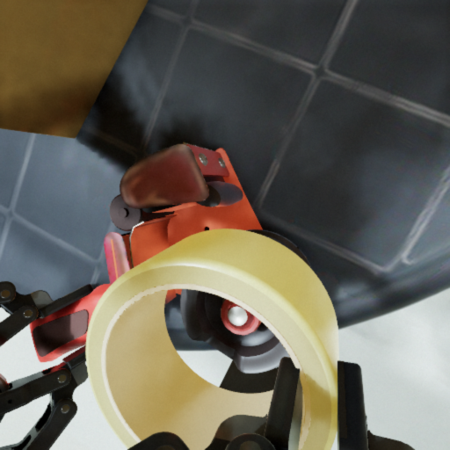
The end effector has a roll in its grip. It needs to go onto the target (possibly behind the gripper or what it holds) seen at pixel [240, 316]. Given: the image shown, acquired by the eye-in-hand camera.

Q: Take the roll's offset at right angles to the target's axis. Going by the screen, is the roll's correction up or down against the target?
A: The correction is down on the screen.
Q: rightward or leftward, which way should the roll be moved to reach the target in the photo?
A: leftward
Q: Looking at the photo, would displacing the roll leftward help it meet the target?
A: Yes
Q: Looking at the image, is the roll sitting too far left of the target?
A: No
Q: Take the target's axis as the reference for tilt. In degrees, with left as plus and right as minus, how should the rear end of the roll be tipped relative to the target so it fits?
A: -2°
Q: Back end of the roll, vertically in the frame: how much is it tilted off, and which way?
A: 5°, down
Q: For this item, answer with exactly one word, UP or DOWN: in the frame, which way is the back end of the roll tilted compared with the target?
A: DOWN
